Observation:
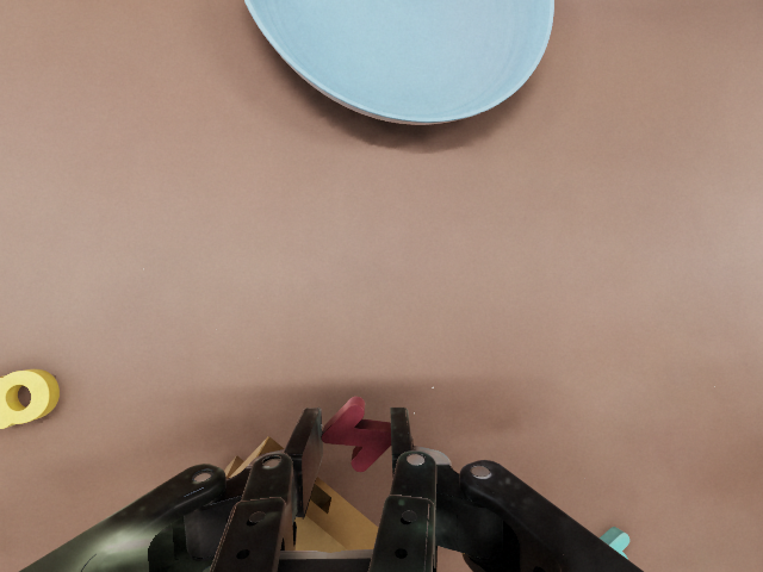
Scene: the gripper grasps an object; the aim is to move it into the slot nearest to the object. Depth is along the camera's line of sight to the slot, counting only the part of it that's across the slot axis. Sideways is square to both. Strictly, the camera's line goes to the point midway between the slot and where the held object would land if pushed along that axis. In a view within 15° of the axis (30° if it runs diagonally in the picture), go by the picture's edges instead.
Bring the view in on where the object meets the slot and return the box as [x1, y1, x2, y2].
[240, 400, 380, 540]
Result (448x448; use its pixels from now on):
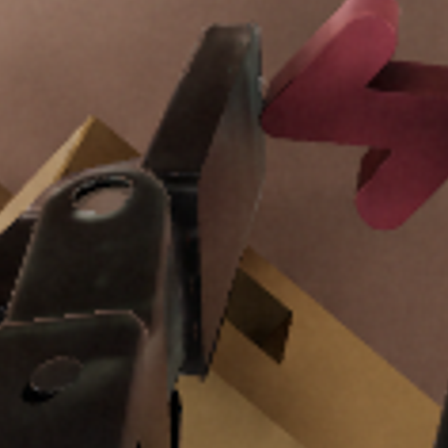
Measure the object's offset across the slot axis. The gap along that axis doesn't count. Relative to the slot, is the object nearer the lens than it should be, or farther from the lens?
Farther
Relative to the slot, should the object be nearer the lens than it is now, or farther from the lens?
Nearer
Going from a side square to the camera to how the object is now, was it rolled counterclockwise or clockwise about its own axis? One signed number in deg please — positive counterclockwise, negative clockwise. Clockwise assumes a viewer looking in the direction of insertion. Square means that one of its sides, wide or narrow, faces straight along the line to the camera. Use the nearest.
18
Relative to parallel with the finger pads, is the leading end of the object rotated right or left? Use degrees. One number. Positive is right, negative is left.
-44
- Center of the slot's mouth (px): (213, 276)
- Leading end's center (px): (321, 165)
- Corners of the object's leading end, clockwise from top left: (262, 94), (387, 199), (382, 239), (251, 129)
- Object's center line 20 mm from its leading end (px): (422, 60)
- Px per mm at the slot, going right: 8.2
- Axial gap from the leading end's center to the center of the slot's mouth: 16 mm
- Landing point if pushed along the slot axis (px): (244, 243)
